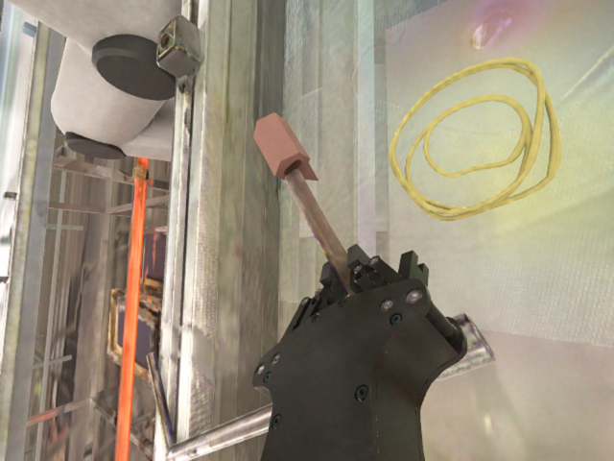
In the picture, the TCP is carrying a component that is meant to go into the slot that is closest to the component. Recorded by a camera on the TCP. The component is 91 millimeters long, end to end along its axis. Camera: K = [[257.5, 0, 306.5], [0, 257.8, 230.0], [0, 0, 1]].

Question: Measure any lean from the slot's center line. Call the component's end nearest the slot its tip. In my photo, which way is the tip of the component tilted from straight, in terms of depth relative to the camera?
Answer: Toward the camera
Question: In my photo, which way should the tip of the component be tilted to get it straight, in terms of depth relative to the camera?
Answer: Away from the camera
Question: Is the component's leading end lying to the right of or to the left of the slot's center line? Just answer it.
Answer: left
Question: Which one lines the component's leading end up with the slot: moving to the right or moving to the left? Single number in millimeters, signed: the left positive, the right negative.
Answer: -2.9
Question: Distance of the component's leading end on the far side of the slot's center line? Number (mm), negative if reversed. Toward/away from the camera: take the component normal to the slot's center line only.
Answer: 4.2
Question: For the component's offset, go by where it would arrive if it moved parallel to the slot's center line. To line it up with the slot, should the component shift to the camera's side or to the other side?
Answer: the camera's side
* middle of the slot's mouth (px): (292, 167)
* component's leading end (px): (291, 173)
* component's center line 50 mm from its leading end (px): (327, 237)
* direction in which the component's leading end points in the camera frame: [-0.48, -0.85, 0.22]
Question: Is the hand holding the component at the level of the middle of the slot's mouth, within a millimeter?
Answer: yes
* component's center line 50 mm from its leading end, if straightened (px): (325, 234)
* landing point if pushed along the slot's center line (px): (290, 173)
